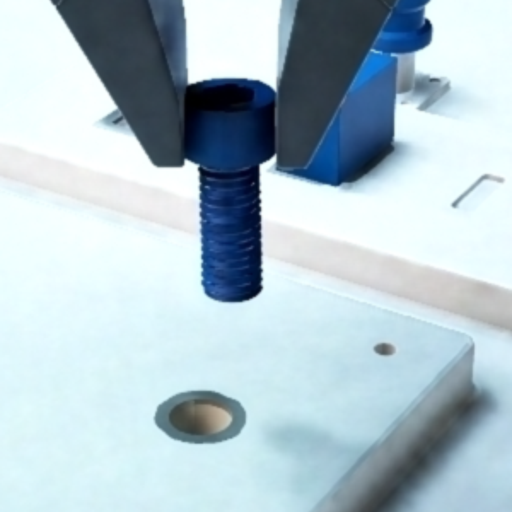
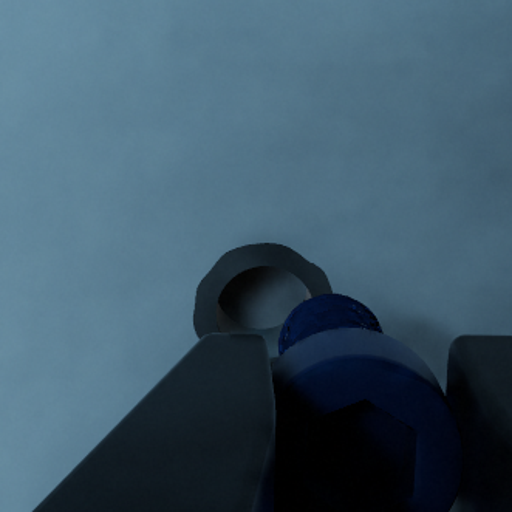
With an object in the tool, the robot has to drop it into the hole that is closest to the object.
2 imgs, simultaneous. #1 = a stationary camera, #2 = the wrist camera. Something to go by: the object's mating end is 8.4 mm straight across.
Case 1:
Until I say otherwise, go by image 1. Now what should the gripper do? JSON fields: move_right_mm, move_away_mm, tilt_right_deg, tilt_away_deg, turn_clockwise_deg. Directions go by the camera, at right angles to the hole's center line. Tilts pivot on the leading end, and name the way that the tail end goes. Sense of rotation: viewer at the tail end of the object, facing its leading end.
{"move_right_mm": -4.4, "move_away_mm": -3.0, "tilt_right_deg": 1, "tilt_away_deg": -5, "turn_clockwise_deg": 0}
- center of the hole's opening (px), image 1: (200, 416)
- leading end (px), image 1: (232, 289)
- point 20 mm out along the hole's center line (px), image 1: (199, 292)
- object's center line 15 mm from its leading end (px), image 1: (230, 187)
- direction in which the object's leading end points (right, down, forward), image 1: [0.02, 0.90, 0.43]
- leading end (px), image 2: (331, 344)
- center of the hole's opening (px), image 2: (265, 314)
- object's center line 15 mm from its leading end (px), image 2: (345, 394)
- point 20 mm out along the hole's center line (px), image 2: (277, 388)
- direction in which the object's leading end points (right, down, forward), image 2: [0.03, -0.07, 1.00]
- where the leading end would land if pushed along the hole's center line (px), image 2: (313, 279)
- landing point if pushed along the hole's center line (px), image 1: (232, 404)
